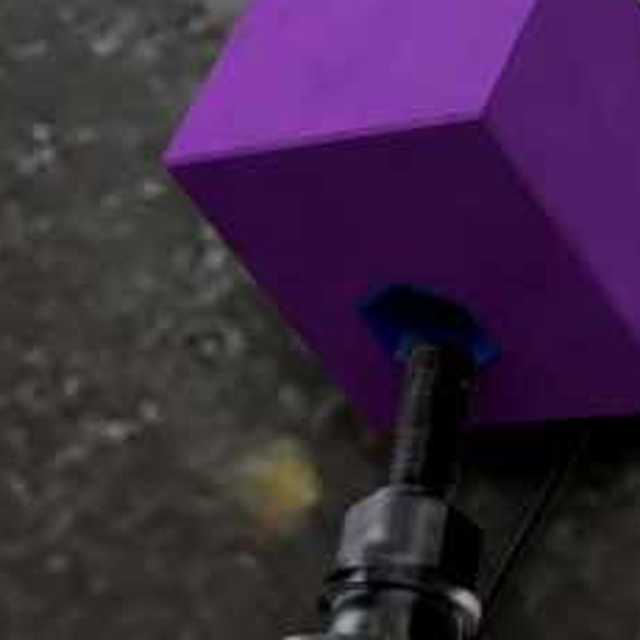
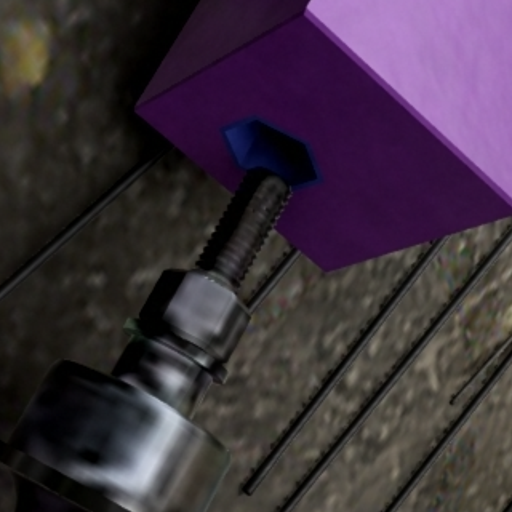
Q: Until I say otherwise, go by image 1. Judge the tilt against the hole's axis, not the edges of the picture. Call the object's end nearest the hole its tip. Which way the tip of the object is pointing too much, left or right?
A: It points too much to the left.

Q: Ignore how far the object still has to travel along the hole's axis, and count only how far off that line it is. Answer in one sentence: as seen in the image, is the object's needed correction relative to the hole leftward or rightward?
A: Its needed correction is leftward.

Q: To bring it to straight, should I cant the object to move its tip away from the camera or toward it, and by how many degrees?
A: Tip away from the camera, 6°

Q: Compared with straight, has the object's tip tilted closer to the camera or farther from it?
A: Closer to the camera.

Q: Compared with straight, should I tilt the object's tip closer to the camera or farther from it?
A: Farther from the camera.

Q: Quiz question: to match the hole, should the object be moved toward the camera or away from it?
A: Away from it

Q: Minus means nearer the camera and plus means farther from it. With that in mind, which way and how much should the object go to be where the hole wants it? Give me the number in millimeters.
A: +0.9 mm
